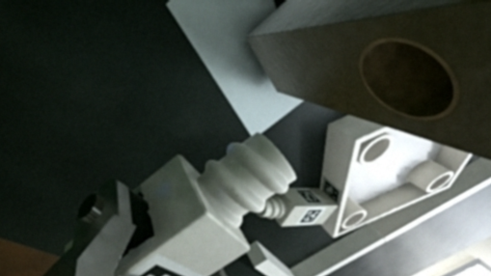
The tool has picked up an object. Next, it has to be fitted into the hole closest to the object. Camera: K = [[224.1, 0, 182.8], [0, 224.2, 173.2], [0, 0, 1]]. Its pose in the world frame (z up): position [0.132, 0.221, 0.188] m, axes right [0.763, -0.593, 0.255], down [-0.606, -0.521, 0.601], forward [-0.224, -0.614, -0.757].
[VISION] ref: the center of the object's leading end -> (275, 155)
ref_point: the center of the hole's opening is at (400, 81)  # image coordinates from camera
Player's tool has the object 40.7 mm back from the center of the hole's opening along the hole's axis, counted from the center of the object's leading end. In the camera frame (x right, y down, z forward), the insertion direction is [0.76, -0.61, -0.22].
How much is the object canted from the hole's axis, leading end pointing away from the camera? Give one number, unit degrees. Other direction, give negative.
+1

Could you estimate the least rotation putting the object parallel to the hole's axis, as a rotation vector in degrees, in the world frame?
[0, -1, 1]

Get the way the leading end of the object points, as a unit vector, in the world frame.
[1.00, -0.02, -0.01]

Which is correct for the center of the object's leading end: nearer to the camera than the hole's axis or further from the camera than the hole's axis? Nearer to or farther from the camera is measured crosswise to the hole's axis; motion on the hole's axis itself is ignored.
Nearer

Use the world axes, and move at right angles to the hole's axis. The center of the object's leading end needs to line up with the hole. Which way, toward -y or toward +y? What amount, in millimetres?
5 mm -y

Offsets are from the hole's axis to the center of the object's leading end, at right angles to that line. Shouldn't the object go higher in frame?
No

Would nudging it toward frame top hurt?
Yes
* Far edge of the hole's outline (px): (377, 97)
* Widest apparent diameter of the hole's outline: 98 px
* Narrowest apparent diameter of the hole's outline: 66 px
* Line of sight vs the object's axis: 81°
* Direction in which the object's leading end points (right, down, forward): [0.77, -0.60, -0.20]
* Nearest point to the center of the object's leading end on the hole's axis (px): (283, 165)
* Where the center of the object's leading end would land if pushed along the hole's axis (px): (395, 67)
